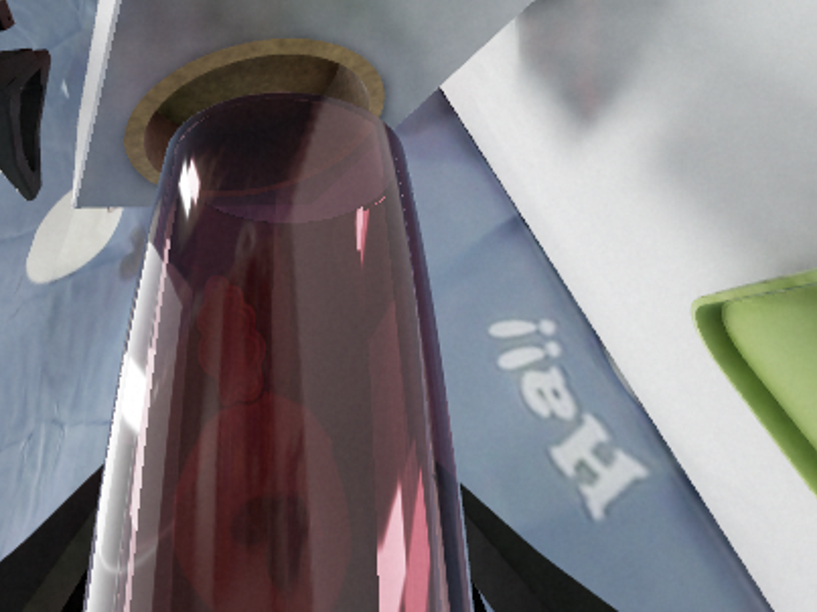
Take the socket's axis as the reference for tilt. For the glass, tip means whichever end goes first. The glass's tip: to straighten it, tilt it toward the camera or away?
Toward, by 7°.
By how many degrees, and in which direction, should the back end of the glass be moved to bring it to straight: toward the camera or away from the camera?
7°, away from the camera
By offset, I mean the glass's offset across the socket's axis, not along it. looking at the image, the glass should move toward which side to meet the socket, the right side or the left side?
the left side
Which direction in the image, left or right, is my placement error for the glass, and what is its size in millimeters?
Right, 4.1 mm
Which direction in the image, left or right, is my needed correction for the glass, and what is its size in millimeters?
Left, 4.1 mm
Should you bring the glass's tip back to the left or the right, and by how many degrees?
The left, 14°
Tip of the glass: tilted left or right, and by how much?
Right by 14°
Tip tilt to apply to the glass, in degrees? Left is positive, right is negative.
+14°
